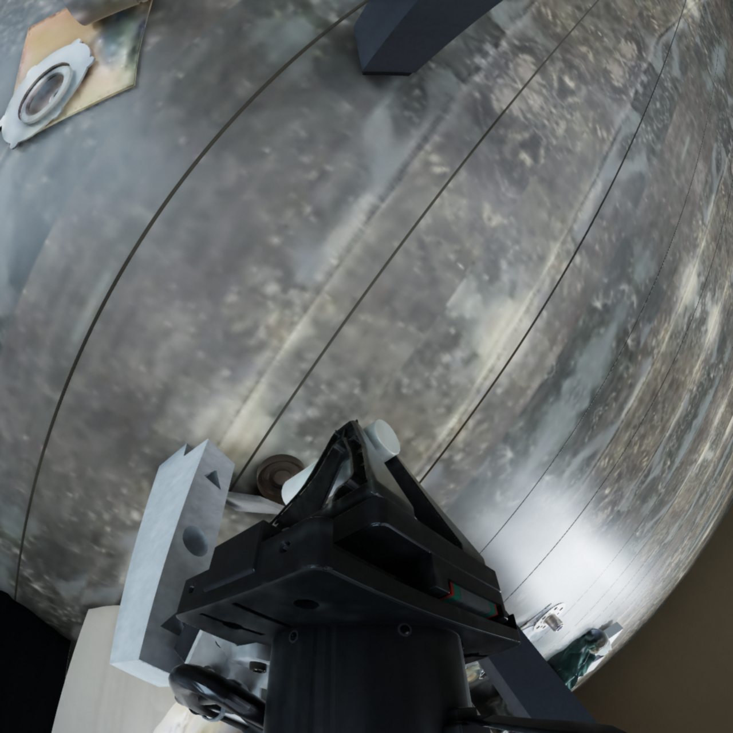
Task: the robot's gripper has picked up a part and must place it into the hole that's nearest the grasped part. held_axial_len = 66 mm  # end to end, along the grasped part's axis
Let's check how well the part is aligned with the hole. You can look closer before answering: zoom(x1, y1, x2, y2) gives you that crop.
zoom(150, 370, 430, 650)
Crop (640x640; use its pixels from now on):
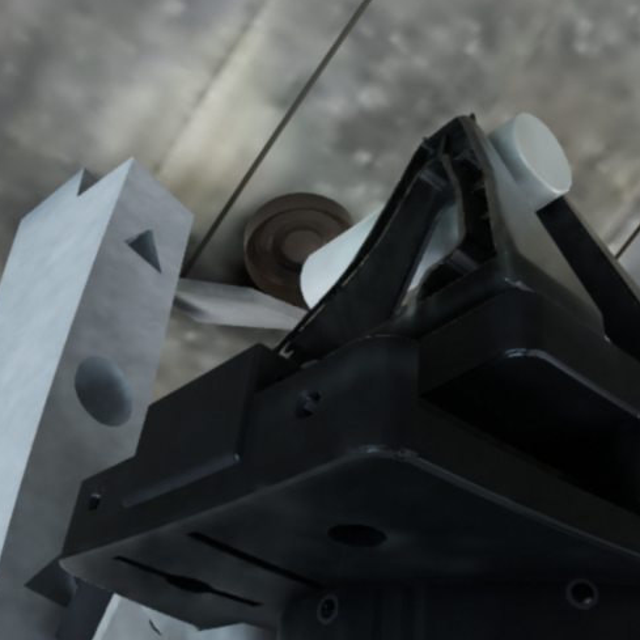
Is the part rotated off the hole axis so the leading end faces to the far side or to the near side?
Far side
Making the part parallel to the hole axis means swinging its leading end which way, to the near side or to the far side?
Near side
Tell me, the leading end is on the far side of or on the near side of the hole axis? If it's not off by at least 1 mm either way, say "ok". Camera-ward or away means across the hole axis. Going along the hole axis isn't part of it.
Far side
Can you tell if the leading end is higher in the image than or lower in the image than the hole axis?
Lower
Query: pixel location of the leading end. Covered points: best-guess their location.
(330,289)
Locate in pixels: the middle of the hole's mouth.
(104,390)
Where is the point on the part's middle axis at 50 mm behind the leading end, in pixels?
(488,193)
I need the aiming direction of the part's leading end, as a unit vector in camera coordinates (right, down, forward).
[-0.75, 0.57, 0.33]
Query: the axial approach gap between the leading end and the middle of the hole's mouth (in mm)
78.9 mm
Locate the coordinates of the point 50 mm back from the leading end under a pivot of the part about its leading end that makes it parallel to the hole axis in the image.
(504,186)
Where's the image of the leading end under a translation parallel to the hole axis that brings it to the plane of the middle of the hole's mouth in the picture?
(120,402)
